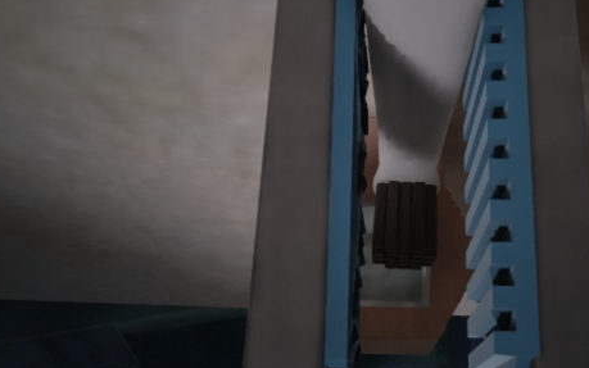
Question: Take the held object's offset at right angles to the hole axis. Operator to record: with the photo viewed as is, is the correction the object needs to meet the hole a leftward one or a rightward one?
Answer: Leftward
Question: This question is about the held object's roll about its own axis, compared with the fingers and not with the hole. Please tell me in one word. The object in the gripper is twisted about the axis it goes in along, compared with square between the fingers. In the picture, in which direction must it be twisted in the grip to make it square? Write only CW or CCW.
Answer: CCW
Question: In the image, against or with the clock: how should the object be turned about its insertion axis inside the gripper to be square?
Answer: against the clock
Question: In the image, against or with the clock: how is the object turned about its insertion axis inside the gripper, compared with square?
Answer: with the clock
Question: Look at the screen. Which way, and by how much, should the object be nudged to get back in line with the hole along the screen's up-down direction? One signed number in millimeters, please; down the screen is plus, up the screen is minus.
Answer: +2 mm
